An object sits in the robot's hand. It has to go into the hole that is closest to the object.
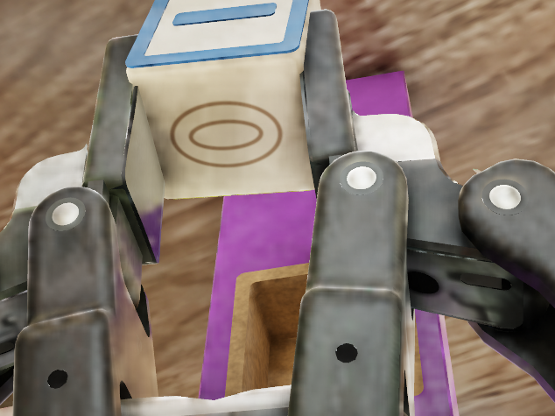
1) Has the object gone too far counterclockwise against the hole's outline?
No
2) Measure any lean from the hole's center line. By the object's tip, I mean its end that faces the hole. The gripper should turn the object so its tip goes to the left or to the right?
So the tip goes to the right.
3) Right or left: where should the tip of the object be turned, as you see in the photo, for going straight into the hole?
right
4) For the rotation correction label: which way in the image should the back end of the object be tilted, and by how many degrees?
Left, 3°
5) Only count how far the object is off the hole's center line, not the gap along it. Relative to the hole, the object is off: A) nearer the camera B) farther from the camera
B
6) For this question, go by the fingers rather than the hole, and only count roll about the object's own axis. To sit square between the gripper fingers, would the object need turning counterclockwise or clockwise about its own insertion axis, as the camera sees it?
Counterclockwise
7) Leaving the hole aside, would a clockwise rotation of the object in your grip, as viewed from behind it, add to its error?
Yes
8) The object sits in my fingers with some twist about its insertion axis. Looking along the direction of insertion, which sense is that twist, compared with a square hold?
Clockwise
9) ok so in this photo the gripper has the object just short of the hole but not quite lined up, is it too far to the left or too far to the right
too far to the left
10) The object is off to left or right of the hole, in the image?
Left
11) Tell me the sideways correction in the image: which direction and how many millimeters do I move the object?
Right, 3 mm
